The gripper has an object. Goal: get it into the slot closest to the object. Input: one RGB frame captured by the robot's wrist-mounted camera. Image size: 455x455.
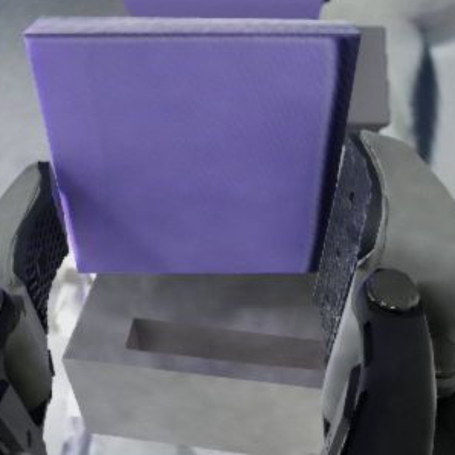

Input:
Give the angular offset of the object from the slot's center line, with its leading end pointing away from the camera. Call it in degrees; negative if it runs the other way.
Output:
0

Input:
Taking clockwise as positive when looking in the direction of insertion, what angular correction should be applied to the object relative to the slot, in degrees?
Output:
7°

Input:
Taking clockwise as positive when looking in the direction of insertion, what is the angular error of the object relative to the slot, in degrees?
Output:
-7°

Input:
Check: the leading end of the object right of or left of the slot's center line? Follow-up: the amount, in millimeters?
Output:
11 mm left

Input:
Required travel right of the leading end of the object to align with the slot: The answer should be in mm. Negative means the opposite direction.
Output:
11

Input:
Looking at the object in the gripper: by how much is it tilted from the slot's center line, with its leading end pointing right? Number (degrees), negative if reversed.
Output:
-1

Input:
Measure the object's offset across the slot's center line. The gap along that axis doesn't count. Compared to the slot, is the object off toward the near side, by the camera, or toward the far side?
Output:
Toward the far side, 7 mm.

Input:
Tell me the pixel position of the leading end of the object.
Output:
[200, 262]

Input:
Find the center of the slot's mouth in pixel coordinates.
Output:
[235, 344]

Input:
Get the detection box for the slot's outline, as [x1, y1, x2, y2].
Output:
[128, 318, 347, 372]

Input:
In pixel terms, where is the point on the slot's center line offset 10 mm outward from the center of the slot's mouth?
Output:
[236, 327]

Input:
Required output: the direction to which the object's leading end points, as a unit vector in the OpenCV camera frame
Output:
[-0.01, 0.81, 0.58]

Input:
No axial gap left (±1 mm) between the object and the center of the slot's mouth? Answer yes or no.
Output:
no

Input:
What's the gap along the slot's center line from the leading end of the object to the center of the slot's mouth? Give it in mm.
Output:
34 mm

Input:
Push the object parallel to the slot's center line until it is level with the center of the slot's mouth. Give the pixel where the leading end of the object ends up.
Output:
[202, 325]

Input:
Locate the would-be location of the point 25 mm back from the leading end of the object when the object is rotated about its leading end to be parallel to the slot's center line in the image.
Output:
[198, 203]
